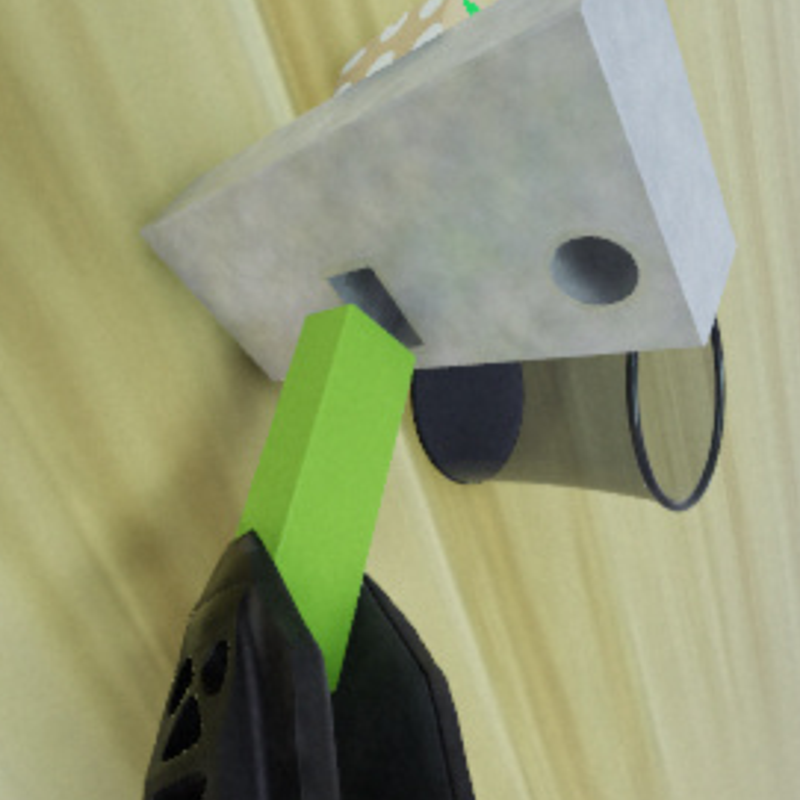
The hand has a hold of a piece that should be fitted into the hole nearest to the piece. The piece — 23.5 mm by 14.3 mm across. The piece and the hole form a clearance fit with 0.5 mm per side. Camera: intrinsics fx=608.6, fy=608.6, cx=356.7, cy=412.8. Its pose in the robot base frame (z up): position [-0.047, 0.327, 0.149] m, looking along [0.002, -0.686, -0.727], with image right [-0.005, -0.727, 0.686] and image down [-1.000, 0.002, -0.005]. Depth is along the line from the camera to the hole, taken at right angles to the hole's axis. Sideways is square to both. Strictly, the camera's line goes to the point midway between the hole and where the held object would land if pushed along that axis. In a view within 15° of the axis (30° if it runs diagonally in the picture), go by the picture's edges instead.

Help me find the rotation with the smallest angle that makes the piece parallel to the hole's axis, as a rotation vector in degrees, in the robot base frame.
[-3, -3, -16]

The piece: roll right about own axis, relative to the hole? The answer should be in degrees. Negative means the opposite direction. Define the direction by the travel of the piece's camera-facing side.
1

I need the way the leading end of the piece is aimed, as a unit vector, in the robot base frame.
[0.90, -0.42, -0.08]

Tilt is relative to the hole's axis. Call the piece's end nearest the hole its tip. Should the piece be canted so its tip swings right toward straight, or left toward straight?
Right

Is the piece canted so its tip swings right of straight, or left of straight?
Left

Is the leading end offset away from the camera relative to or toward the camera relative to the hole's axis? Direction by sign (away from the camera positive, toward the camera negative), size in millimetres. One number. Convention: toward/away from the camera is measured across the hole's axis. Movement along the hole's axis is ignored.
-5

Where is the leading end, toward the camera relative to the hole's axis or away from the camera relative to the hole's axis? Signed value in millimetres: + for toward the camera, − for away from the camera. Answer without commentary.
5

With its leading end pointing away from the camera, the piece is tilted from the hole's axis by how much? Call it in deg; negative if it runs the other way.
-5

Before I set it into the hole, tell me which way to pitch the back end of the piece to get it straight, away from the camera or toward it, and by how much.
Toward the camera by 5°

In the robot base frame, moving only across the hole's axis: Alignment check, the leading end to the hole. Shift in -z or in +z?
-z
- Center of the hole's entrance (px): (375, 311)
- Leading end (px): (362, 335)
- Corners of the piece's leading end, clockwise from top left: (305, 313), (352, 301), (417, 356), (371, 363)
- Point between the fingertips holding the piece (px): (299, 551)
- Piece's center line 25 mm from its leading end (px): (334, 436)
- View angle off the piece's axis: 63°
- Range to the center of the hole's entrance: 14.8 cm
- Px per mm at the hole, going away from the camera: 2.5
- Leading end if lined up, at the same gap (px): (354, 342)
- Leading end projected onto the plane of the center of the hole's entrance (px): (383, 303)
